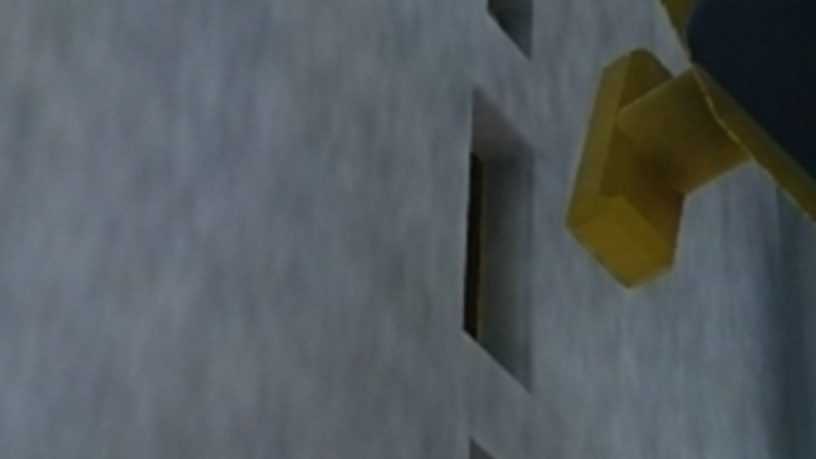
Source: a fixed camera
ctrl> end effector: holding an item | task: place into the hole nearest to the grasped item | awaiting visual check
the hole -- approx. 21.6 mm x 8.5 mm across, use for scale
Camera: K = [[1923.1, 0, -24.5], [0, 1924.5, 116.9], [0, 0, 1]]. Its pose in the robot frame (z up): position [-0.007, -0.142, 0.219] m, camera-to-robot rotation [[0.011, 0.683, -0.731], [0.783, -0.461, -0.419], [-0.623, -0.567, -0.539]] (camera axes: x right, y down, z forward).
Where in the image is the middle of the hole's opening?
[503, 233]

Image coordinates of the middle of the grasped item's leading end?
[609, 178]

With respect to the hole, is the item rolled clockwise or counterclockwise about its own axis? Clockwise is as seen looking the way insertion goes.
clockwise

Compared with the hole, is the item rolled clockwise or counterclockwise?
clockwise

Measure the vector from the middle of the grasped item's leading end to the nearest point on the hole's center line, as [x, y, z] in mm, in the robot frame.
[-4.7, 1.6, -8.3]

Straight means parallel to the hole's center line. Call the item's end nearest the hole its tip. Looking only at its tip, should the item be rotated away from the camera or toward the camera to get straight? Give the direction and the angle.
Toward the camera, 5°

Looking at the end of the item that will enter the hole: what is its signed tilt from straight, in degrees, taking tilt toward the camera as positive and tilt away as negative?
-5°

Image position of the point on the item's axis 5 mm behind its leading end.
[670, 142]

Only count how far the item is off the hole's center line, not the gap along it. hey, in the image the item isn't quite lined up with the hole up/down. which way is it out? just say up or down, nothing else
up

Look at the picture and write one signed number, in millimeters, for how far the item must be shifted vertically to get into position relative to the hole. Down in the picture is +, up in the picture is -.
+1.6 mm

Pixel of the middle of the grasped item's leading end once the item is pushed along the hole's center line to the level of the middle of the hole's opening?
[442, 227]

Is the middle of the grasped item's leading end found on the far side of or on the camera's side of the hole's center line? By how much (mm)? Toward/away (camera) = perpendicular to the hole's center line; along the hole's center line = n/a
9.5 mm to the camera's side

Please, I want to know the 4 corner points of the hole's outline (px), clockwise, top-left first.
[477, 89], [535, 152], [530, 385], [467, 324]

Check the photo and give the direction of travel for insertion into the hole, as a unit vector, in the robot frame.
[-0.25, -0.97, -0.04]

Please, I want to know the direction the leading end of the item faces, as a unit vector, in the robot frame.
[-0.13, -0.96, -0.24]

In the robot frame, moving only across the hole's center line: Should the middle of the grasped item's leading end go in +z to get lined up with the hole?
no

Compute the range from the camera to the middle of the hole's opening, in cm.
15.0 cm

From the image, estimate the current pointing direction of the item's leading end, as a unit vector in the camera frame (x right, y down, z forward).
[-0.60, 0.49, 0.63]

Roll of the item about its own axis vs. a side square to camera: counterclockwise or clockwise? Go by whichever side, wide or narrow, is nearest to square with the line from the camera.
counterclockwise
